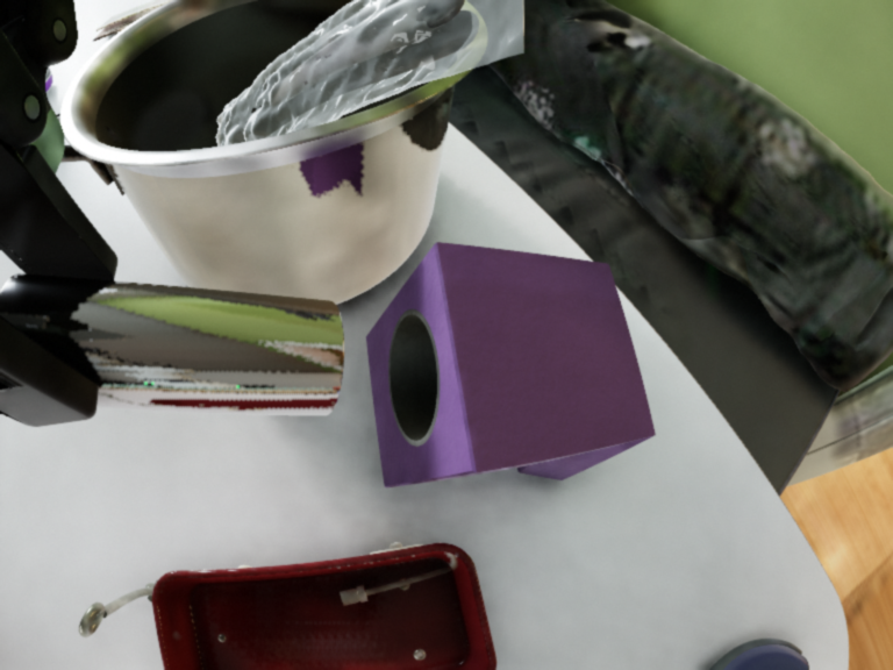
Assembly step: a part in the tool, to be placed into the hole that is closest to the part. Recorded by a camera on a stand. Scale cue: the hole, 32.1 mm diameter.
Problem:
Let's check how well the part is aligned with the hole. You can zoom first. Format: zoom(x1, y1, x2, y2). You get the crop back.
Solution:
zoom(0, 70, 550, 620)
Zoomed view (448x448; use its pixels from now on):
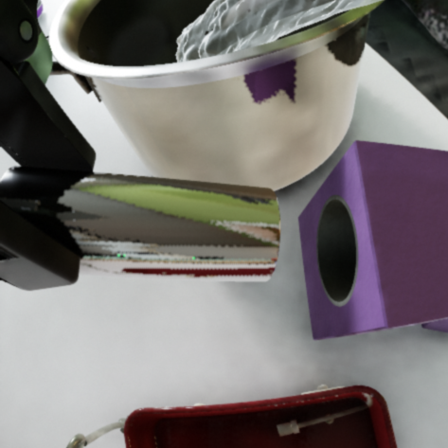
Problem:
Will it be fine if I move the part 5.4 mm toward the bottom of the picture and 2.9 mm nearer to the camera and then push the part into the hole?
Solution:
No. Swing the part's rear end 3.3 degrees toward the bottom of the picture and 5.8 degrees further from the camera, pivoting on its leading end. Then make that move, and push it straight in.
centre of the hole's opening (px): (334, 250)
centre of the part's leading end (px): (266, 234)
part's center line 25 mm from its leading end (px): (183, 230)
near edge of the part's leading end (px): (281, 233)
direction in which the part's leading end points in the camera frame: [0.85, 0.07, 0.53]
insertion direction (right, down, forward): [0.90, 0.00, 0.44]
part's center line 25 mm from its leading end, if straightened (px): (183, 235)
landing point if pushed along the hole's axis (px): (330, 233)
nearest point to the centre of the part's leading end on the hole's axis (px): (268, 252)
